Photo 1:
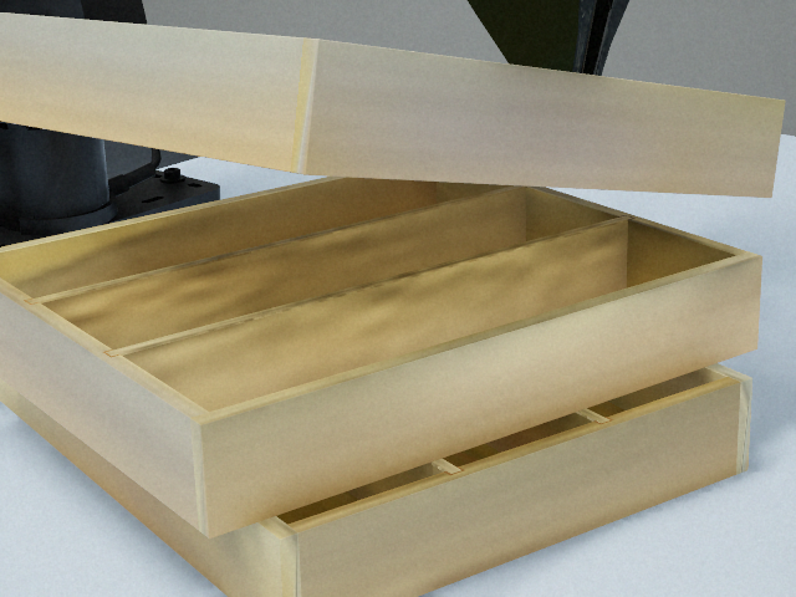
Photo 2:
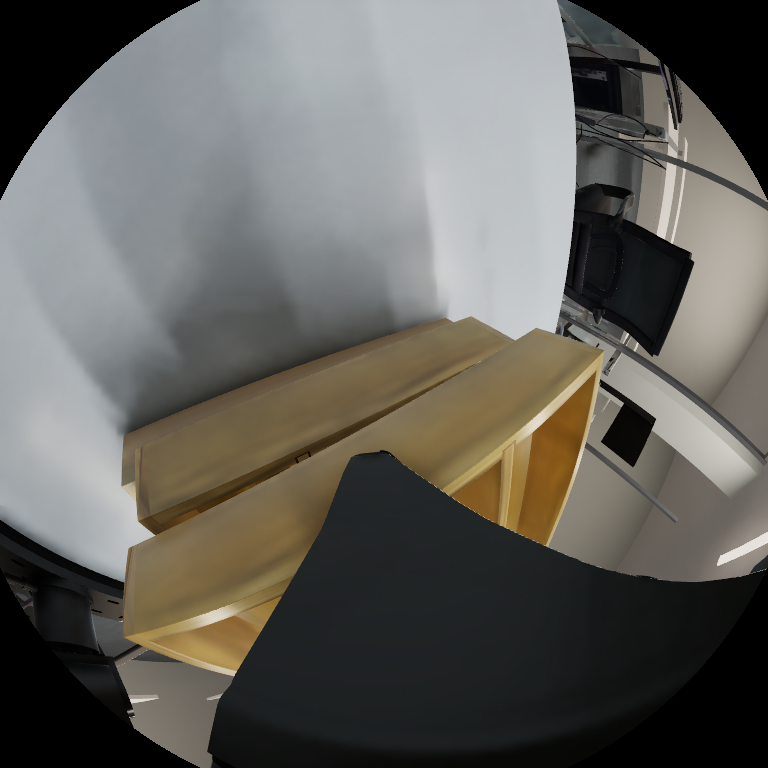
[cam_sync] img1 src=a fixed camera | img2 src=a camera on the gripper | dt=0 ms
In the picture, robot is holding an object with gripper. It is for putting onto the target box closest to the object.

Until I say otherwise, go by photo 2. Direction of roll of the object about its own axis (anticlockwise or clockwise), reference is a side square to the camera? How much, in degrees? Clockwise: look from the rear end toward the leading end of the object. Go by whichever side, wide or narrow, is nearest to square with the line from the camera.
Clockwise, 5 degrees
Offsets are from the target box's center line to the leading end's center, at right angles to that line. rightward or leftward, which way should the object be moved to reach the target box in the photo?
leftward
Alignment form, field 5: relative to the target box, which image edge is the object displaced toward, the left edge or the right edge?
Right edge
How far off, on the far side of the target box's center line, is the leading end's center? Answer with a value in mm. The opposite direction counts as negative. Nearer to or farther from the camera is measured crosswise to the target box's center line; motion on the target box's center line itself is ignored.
-11
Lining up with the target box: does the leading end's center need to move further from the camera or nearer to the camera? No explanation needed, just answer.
Further
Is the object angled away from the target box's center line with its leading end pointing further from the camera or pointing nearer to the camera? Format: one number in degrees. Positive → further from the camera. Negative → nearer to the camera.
14
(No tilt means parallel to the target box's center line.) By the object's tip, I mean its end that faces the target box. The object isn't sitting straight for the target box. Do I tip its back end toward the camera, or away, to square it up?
Away
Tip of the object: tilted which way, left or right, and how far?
2° to the right
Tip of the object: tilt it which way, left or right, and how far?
2° to the left
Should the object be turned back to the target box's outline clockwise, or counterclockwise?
clockwise
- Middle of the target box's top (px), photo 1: [347, 256]
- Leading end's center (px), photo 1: [369, 156]
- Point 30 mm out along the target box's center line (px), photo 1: [344, 184]
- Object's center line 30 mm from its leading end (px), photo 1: [377, 80]
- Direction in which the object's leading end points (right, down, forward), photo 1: [-0.11, 0.99, 0.13]
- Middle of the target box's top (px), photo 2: [378, 531]
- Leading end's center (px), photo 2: [414, 567]
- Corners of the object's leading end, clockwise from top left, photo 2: [127, 547], [536, 327], [511, 547], [345, 657]
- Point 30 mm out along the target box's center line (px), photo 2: [402, 562]
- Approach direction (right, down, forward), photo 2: [-0.57, -0.52, 0.63]
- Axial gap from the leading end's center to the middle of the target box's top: 40 mm
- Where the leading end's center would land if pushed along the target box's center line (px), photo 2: [379, 524]
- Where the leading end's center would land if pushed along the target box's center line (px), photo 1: [372, 251]
